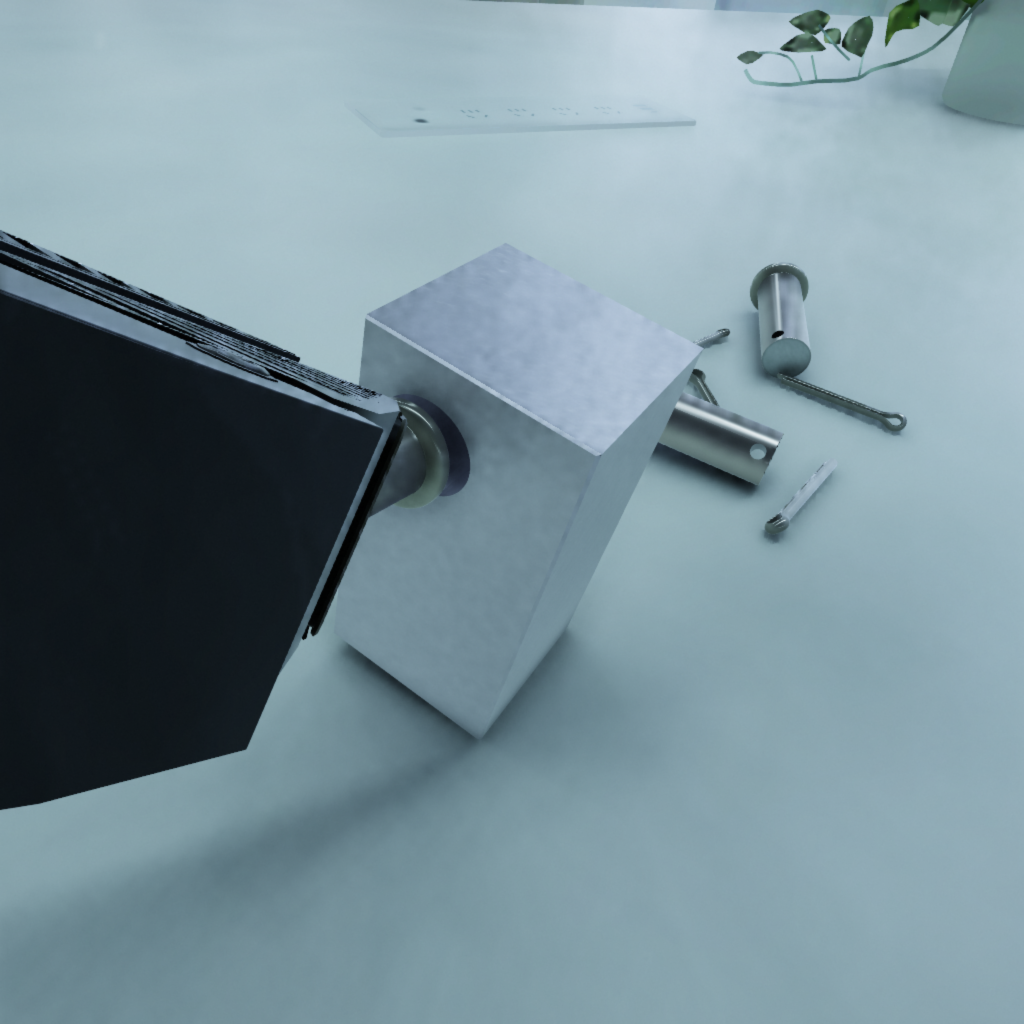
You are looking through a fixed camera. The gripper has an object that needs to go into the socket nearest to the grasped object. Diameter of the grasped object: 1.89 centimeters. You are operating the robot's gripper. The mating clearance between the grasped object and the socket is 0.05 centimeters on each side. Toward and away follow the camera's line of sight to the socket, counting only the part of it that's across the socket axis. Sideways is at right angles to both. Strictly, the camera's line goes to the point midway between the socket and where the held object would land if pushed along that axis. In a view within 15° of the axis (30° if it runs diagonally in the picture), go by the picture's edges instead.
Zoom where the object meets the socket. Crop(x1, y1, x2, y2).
crop(350, 340, 560, 550)
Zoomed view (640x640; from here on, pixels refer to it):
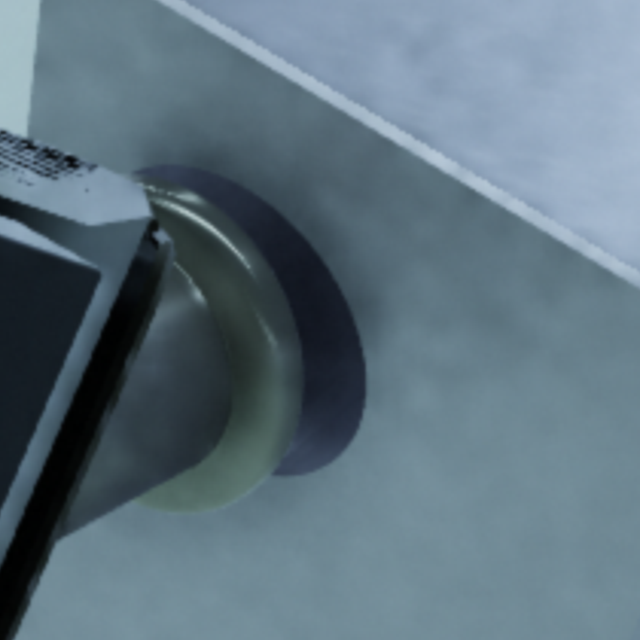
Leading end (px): (168, 340)
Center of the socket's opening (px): (222, 326)
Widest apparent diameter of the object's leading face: 347 px
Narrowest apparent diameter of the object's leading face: 249 px
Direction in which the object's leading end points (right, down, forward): [0.52, -0.36, 0.78]
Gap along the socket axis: 4.8 mm
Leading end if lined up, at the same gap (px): (169, 366)
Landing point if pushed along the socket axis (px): (222, 300)
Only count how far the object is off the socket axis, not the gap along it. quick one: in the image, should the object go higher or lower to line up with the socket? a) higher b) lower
b
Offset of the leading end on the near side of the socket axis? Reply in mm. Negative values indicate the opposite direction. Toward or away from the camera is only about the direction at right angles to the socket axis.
1.3
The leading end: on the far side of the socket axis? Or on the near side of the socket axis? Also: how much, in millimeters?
Near side, 1.3 mm
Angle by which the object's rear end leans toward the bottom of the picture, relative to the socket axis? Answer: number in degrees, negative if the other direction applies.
-8
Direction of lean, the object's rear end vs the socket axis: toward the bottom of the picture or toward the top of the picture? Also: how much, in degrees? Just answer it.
Up, 8 deg
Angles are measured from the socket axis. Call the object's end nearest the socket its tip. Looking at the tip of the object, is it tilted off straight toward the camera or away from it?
Away
